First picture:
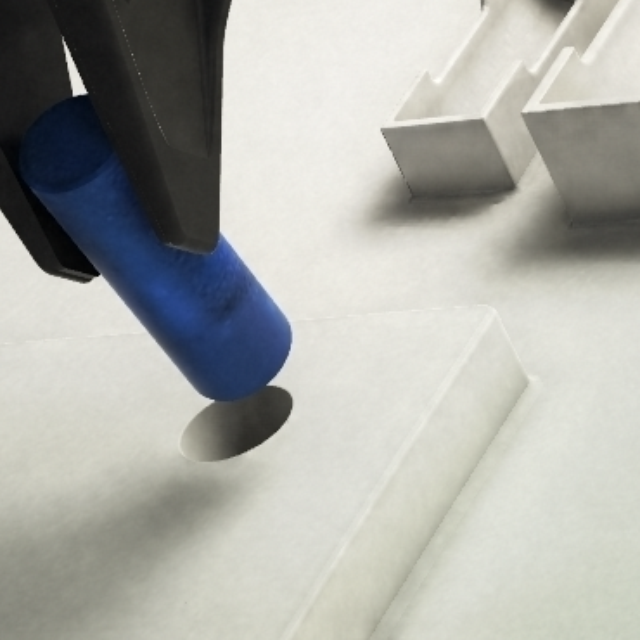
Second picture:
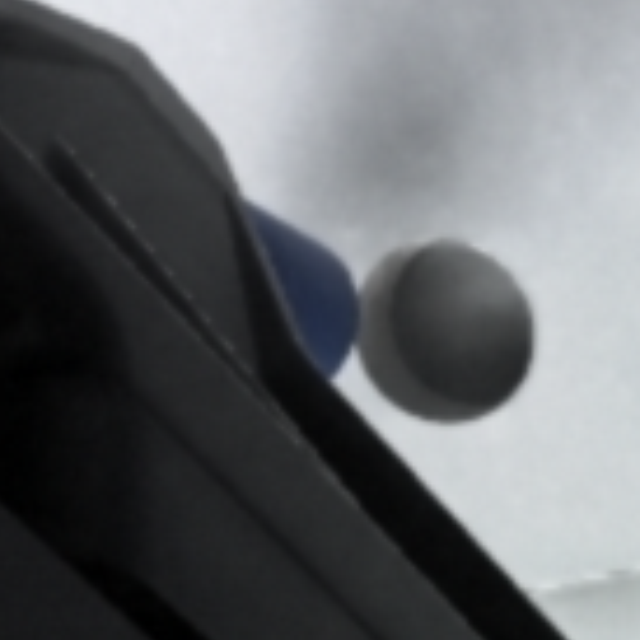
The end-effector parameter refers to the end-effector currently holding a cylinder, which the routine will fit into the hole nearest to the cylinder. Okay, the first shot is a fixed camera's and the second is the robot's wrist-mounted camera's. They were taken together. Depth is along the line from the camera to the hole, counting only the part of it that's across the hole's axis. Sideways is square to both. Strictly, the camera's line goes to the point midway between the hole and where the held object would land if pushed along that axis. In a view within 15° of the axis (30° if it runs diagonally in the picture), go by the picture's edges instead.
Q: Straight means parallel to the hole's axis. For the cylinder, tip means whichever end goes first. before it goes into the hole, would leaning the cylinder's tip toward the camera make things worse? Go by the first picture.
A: no

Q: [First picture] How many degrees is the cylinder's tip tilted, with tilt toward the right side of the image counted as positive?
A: 9°

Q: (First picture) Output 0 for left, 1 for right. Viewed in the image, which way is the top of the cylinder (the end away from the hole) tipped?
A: 0

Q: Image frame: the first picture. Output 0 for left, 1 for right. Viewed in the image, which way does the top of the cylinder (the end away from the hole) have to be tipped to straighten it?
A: 1

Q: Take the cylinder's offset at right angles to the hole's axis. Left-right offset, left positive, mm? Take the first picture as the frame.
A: -4.7 mm

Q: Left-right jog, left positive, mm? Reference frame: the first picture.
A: 4.7 mm

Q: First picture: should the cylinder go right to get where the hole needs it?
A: no

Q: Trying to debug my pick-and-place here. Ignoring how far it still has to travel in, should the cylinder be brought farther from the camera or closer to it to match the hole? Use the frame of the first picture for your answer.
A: Farther

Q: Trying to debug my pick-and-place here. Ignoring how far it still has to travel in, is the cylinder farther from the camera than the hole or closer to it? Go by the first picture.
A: Closer
